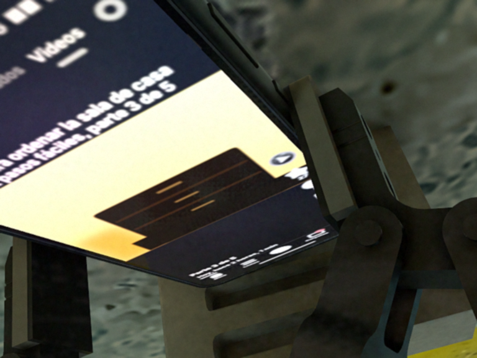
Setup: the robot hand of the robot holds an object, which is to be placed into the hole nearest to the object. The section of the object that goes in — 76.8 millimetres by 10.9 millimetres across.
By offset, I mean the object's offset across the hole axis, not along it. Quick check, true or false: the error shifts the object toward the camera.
False
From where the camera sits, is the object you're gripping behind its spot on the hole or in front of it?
Behind
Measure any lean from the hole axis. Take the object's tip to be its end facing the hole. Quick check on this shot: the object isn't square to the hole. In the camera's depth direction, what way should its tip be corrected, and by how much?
Toward the camera, 12.6°
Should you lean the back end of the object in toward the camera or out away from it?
away
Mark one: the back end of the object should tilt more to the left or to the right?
right
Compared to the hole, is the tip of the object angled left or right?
Right.
